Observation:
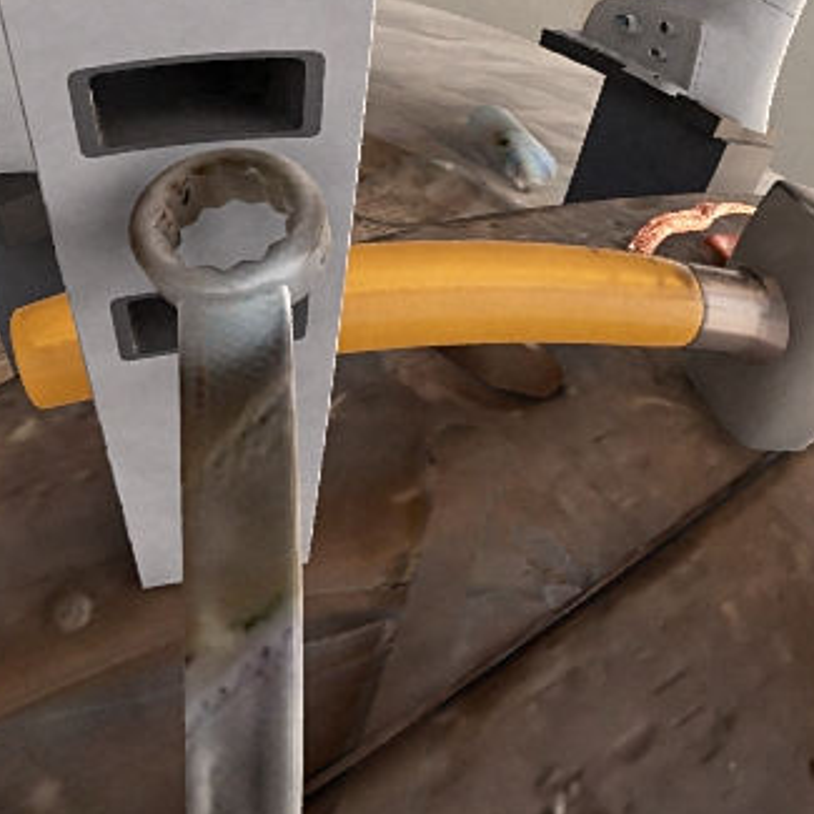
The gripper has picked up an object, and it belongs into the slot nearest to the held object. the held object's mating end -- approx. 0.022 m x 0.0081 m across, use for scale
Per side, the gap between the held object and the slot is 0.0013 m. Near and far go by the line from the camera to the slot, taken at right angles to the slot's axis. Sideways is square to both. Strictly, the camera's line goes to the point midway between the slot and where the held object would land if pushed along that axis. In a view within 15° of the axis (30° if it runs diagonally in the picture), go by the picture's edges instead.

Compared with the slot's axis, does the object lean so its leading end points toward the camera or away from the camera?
toward
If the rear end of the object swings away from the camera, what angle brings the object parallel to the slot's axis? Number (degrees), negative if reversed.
-23
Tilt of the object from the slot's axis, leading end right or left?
right
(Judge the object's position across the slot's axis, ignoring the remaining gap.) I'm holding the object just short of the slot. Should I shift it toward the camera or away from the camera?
I should shift it toward the camera.
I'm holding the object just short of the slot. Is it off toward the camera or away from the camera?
It's off away from the camera.
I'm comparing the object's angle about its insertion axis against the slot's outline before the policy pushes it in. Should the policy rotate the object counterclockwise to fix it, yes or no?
No.
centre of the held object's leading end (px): [226, 164]
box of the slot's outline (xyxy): [86, 57, 306, 150]
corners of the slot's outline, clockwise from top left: [86, 75], [306, 57], [302, 131], [99, 150]
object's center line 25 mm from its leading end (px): [227, 333]
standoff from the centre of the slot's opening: 0.0045 m
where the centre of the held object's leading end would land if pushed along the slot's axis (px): [220, 152]
